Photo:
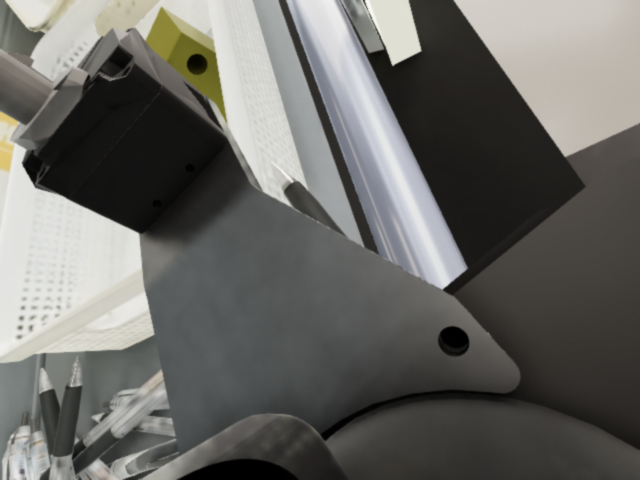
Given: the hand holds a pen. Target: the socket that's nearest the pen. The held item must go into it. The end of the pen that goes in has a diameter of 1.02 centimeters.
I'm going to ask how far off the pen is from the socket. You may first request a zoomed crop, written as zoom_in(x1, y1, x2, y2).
zoom_in(130, 20, 350, 240)
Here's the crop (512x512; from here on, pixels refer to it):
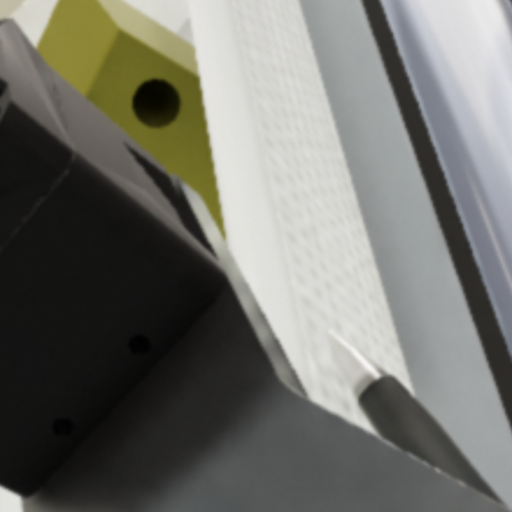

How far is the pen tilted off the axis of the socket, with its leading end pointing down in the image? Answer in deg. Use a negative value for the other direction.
-12

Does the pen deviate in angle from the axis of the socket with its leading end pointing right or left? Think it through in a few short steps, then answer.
Leading end at (328, 333)
30 mm back along its center line: (421, 448)
If it were straight, that would be at (404, 435)
The difference has a component of 20.2 px right
At about 5.5 px/mm, that's 20.2 / 5.5 = 3.7 mm
Its back end leans asin(3.7 / 30) = 7° that way, so its leading end points left
So: left

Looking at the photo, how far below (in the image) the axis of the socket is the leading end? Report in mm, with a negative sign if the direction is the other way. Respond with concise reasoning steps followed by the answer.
Leading end at (328, 333), socket at (156, 103)
Gap along the axis ≈ 94.2 mm
Pushed straight in, it lands at (164, 112)
Its miss has a component of 10.4 px down in the image
Scale that way ≈ 4.16 px/mm
Offset = 10.4 / 4.16 = 2.5 mm
So: 2.5

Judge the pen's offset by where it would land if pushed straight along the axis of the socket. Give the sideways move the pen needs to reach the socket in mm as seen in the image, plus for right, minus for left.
-1.2 mm

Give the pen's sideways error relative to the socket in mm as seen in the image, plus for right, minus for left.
+1.2 mm
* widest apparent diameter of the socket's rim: 50 px
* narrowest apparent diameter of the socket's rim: 47 px
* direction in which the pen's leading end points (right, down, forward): [-0.59, -0.74, 0.32]
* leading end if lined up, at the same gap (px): (321, 325)
